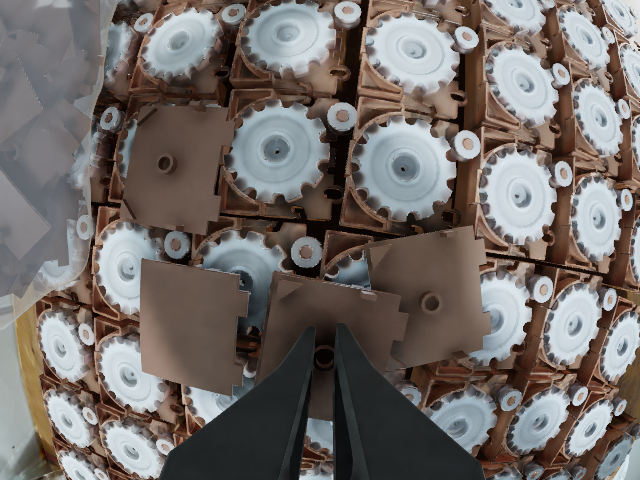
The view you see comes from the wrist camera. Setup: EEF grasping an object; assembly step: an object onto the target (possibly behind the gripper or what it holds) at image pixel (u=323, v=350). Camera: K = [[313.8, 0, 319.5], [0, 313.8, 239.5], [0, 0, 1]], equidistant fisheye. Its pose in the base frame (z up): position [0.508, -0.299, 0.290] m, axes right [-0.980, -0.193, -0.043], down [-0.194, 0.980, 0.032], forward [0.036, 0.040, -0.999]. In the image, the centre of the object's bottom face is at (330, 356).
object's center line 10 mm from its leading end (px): (331, 365)
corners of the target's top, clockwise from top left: (272, 269), (403, 295), (370, 417), (251, 394)
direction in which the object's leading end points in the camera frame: [0.02, 0.04, 1.00]
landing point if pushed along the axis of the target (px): (331, 351)
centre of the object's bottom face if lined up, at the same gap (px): (323, 355)
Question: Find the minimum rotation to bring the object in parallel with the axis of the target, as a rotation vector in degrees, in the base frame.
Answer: [-4, 1, 0]
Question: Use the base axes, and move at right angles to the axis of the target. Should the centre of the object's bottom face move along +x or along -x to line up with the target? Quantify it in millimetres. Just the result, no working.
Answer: +x, 3 mm
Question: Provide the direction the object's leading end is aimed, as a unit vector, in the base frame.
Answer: [0.01, 0.07, -1.00]
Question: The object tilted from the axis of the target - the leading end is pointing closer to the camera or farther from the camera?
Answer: farther
